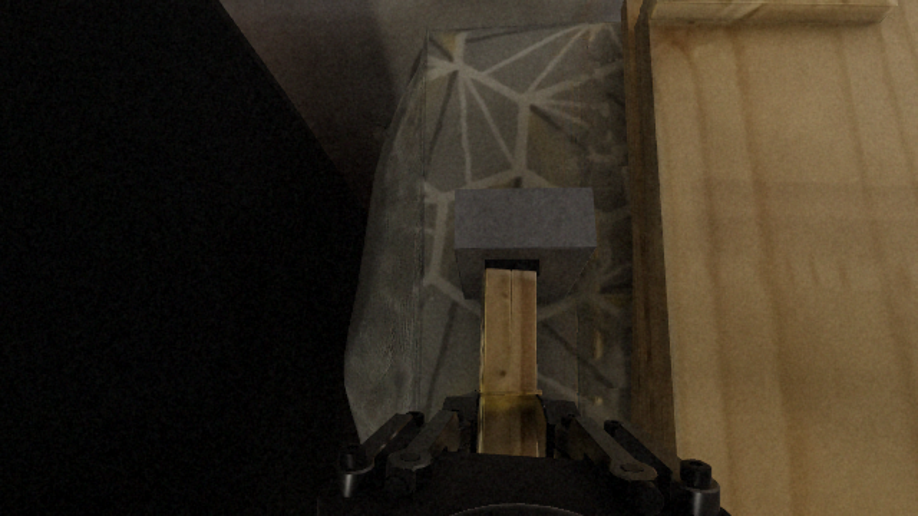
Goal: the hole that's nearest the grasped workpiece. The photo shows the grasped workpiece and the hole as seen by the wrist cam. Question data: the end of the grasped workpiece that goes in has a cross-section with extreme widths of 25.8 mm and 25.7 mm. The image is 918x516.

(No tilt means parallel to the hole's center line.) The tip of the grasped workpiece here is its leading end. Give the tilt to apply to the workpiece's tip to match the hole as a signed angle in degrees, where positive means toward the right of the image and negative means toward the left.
-2°
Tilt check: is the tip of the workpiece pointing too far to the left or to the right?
right
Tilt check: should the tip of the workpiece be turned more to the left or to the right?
left
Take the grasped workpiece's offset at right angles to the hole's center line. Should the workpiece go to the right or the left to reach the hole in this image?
The right
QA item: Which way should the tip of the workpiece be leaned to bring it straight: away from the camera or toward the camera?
The tip should be leaned 2° toward the camera.
